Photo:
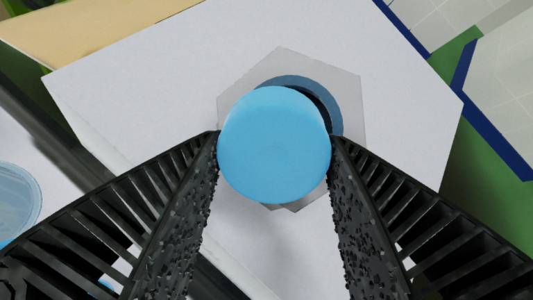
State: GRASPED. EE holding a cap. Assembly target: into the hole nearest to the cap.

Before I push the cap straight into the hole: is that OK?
No. Tilt the cap's back end 10.6° to the left and 24.4° toward the top of the picture, pivoting on its leading end. Move the cap 3.1 mm toward the top of the picture. Then push it straight in.
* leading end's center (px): (273, 136)
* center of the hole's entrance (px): (286, 129)
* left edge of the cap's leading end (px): (224, 140)
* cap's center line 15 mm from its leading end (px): (273, 158)
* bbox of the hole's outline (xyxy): [244, 84, 332, 174]
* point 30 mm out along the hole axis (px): (271, 126)
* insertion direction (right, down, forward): [0.24, -0.05, 0.97]
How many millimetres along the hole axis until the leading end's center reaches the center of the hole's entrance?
Hard to tell from nearly end-on: about 21 to 33 mm. A look from the side would help.
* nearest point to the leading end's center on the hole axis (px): (274, 127)
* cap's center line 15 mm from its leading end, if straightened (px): (262, 136)
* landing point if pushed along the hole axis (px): (286, 136)
